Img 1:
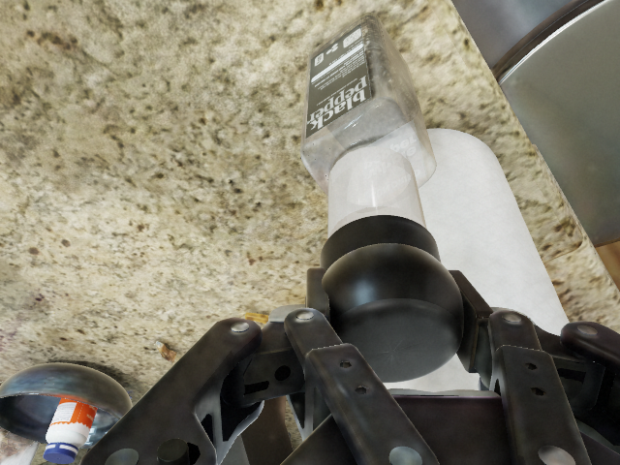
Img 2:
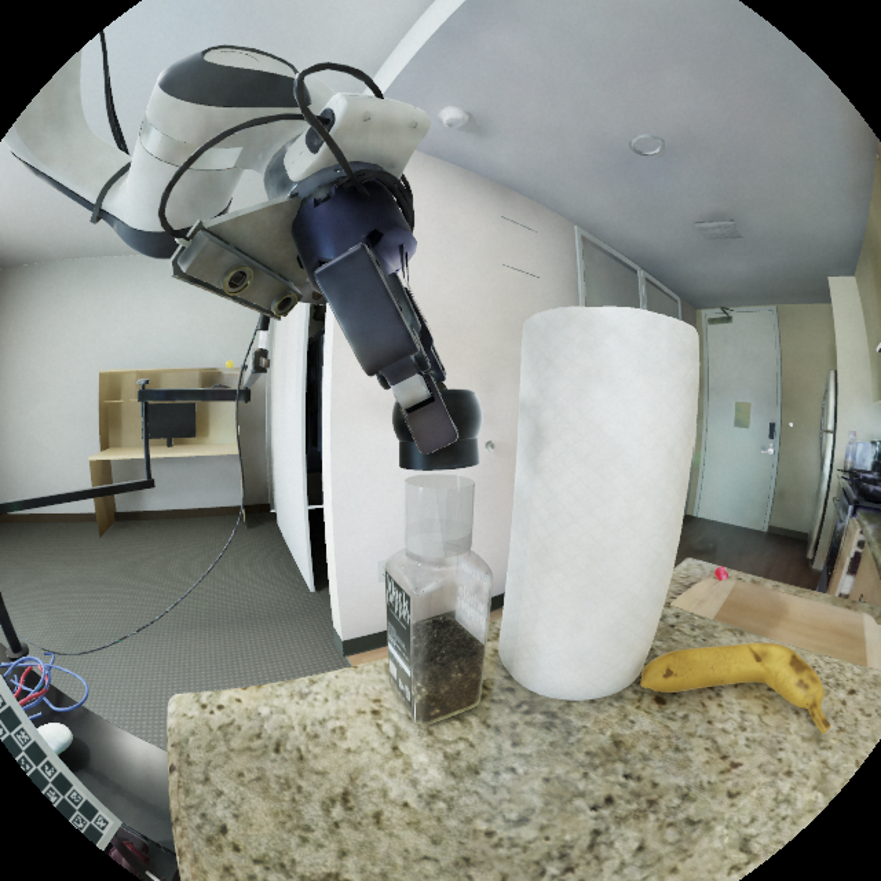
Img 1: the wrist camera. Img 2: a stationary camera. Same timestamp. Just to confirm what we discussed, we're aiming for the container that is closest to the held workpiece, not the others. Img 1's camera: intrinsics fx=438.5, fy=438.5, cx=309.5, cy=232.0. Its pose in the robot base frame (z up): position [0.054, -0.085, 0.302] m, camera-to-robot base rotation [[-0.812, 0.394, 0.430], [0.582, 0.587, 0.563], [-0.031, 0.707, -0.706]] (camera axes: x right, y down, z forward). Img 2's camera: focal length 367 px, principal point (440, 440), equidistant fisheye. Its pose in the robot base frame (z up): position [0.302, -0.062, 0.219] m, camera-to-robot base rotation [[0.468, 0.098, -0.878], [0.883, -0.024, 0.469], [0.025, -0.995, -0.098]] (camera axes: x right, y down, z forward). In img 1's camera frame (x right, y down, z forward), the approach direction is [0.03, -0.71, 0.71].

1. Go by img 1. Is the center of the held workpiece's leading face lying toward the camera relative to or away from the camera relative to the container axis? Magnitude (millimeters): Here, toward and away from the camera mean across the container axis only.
Toward, 0.3 mm
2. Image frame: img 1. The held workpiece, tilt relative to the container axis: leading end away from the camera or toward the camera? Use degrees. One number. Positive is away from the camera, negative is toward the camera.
4
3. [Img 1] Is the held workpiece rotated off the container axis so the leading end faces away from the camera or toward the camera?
Away
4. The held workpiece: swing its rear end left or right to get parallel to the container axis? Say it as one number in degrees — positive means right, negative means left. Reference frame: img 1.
-2
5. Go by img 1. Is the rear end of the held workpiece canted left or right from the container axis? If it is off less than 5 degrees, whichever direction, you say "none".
none
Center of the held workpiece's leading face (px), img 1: (378, 260)
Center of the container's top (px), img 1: (377, 243)
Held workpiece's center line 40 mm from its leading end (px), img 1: (391, 343)
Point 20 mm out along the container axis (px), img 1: (381, 280)
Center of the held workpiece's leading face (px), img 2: (439, 464)
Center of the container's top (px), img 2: (439, 480)
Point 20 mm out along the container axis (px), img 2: (440, 447)
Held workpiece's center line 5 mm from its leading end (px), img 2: (439, 456)
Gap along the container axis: 9.8 mm
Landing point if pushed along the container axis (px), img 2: (439, 480)
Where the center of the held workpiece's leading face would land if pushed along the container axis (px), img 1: (376, 242)
